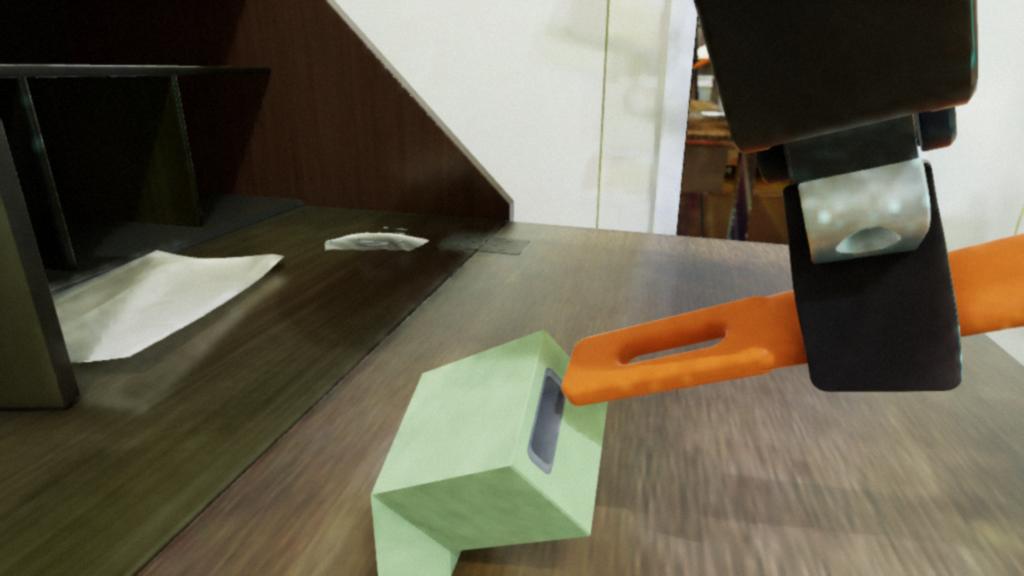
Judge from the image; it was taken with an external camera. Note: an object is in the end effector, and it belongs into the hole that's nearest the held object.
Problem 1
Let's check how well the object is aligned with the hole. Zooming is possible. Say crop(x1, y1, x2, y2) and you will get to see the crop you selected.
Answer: crop(410, 150, 800, 540)
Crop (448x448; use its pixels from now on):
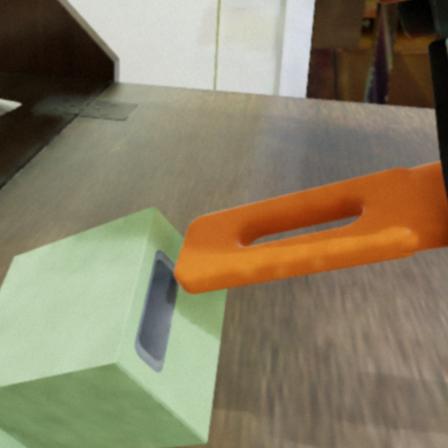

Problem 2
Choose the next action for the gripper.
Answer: Tilt the object's tail end 4° up in the image, pivoting on its leading end. Roll it 6° counterclockwise, as seen from its tail end. Shift the object 9 mm down in the image and 7 mm toward the camera. Then slide it straight in.

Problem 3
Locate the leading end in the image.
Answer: (184,256)

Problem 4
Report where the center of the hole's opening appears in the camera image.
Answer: (159,308)

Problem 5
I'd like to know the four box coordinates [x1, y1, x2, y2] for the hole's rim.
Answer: [137, 255, 178, 364]

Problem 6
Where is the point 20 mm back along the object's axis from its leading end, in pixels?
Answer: (268,238)

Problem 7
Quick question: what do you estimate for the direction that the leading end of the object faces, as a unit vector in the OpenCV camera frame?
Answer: [-0.80, 0.26, 0.54]

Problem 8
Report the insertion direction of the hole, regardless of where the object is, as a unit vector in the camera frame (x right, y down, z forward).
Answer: [-0.77, 0.33, 0.55]

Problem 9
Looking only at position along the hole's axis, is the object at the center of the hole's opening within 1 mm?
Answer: no

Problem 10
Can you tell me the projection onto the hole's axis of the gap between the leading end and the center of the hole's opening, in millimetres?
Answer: 6

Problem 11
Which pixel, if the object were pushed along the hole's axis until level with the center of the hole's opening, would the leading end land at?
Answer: (164,262)

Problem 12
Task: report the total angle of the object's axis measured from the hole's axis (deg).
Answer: 4
